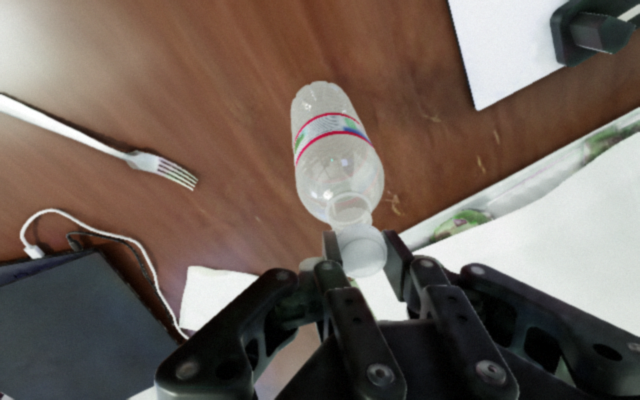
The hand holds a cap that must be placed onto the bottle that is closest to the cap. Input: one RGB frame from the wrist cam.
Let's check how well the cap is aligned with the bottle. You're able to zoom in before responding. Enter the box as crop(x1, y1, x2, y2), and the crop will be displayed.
crop(280, 160, 400, 280)
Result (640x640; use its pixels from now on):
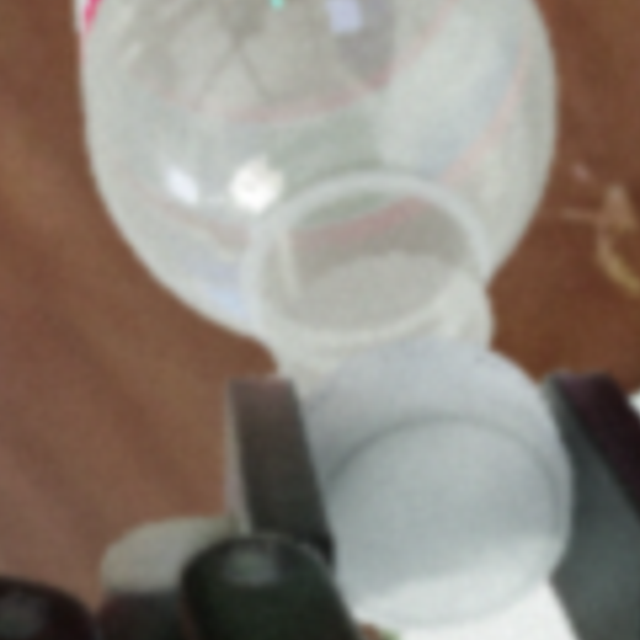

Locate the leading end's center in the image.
(417, 459)

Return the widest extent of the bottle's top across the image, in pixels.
222 px

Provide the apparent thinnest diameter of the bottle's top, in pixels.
164 px

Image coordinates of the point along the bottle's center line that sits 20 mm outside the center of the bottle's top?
(419, 469)

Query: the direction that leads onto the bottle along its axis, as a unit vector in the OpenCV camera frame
[-0.10, -0.59, 0.80]

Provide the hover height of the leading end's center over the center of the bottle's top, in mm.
16.8 mm

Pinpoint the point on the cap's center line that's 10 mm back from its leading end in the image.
(434, 513)

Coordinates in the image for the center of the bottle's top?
(383, 340)

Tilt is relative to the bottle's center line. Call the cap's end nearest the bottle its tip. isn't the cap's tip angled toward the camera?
no

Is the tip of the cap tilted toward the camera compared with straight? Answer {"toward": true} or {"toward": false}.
{"toward": false}

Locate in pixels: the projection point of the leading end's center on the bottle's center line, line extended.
(413, 446)

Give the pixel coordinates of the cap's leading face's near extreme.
(384, 341)

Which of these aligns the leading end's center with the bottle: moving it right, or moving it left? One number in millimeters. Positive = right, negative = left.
-0.1

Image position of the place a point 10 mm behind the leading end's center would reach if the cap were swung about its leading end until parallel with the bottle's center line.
(437, 532)

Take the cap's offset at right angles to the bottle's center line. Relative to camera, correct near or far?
Near

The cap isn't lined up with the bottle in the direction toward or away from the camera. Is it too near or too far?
Too far

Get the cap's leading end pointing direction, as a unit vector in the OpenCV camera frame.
[-0.05, -0.39, 0.92]

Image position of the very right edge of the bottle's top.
(492, 310)

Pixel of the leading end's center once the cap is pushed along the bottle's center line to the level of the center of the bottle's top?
(387, 352)
